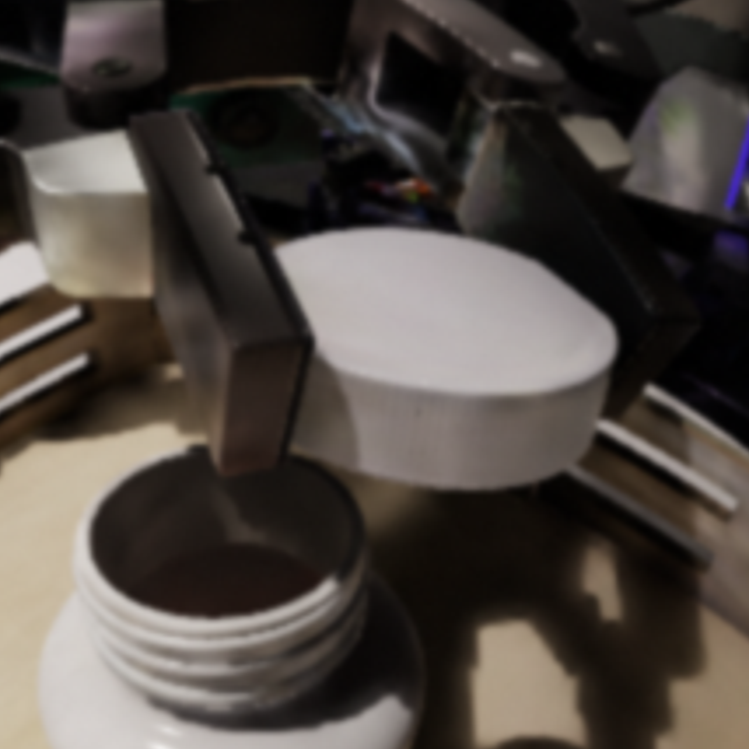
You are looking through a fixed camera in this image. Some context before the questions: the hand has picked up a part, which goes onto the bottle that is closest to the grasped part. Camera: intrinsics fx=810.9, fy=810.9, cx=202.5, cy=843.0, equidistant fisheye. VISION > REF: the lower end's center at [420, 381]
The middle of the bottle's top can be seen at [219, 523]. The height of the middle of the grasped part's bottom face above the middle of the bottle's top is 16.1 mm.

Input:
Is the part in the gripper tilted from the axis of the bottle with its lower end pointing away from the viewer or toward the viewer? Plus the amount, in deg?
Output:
away, 1 degree
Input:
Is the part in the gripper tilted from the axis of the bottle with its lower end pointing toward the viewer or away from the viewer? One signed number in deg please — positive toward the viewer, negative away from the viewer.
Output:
-1
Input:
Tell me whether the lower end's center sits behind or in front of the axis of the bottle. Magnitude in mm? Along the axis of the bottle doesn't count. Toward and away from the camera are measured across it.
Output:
behind, 8.6 mm
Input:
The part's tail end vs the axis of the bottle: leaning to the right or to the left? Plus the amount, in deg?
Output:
0 degrees
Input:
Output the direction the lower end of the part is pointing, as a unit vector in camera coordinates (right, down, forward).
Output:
[0.08, 0.43, 0.90]
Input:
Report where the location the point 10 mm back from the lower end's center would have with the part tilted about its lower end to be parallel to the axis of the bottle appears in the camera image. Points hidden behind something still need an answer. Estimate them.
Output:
[429, 304]
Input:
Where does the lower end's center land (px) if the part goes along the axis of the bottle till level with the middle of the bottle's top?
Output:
[406, 489]
